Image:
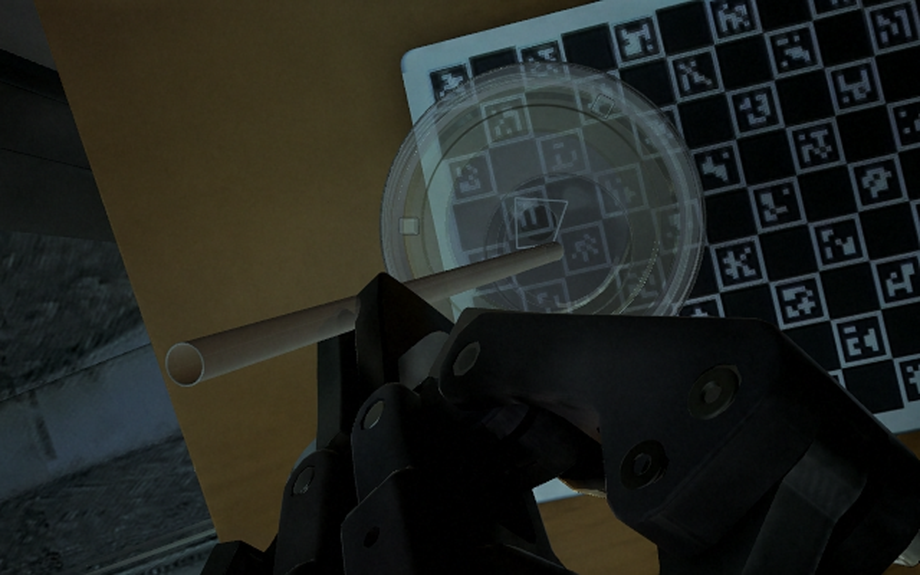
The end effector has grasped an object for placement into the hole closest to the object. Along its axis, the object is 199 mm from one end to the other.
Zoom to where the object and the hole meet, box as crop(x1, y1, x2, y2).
crop(470, 140, 630, 300)
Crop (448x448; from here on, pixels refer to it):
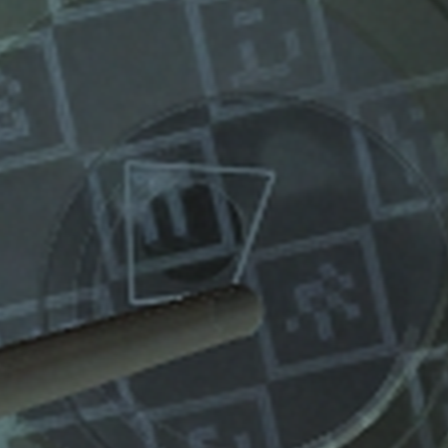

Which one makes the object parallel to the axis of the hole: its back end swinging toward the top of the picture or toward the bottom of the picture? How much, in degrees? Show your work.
Leading end at [236, 310]
50 mm back along its center line: [103, 350]
If it were straight, that would be at [198, 290]
The difference has a component of 59.7 px toward the bottom of the picture
At about 10.67 px/mm, that's 59.7 / 10.67 = 5.6 mm
Its back end leans asin(5.6 / 50) = 6° that way, so its leading end points toward the top of the picture
So: 6 degrees up

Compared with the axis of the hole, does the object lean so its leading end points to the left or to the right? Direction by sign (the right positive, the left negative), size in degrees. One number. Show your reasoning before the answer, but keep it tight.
Leading end at [236, 310]
50 mm back along its center line: [103, 350]
If it were straight, that would be at [198, 290]
The difference has a component of 95.8 px to the left
At about 10.74 px/mm, that's 95.8 / 10.74 = 8.9 mm
Its back end leans asin(8.9 / 50) = 10° that way, so its leading end points to the right
So: +10

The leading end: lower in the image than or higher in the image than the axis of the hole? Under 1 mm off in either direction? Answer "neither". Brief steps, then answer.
Leading end at [236, 310], hole at [191, 218]
Gap along the axis ≈ 2.7 mm
Pushed straight in, it lands at [238, 311]
Its miss has a component of 93.0 px toward the bottom of the picture
Scale that way ≈ 9.03 px/mm
Offset = 93.0 / 9.03 = 10.3 mm
So: lower
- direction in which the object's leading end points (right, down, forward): [0.33, -0.11, 0.94]
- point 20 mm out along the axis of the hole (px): [174, 205]
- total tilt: 12 degrees
